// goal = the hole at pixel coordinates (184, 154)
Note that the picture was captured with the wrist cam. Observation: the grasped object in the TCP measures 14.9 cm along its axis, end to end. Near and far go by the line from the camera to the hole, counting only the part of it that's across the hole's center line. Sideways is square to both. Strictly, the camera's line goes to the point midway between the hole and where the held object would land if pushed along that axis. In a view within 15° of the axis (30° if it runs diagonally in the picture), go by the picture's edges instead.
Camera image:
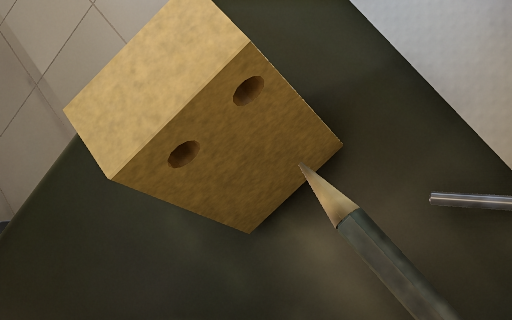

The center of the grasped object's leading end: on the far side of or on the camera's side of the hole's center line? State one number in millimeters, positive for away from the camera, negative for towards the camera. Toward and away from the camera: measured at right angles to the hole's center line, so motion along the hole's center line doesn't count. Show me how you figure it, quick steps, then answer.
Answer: Leading end at [300, 163], hole at [184, 154]
Gap along the axis ≈ 13.4 mm
Pushed straight in, it lands at [264, 124]
Its miss has a component of 28.3 px away from the camera
Scale that way ≈ 2.36 px/mm
Offset = 28.3 / 2.36 = 12.0 mm
=> 12.0
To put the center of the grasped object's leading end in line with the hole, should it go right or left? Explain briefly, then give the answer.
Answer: Leading end at [300, 163], hole at [184, 154]
Gap along the axis ≈ 13.4 mm
Pushed straight in, it lands at [264, 124]
Its miss has a component of 81.2 px right
Scale that way ≈ 4.53 px/mm
Offset = 81.2 / 4.53 = 17.9 mm
=> left
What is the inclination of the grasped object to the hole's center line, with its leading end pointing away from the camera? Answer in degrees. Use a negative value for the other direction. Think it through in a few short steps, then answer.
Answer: If it were straight, the grasped object would be seen about 65° from end-on
It's seen about 71° from end-on
Its back end leans 71 - 65 = 6° away from the camera, so its leading end points towards the camera
=> -6
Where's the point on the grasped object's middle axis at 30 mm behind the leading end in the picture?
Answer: [395, 269]
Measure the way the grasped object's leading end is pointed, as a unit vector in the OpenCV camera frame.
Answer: [-0.61, -0.70, 0.37]
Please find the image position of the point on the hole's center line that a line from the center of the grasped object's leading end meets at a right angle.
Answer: [218, 199]
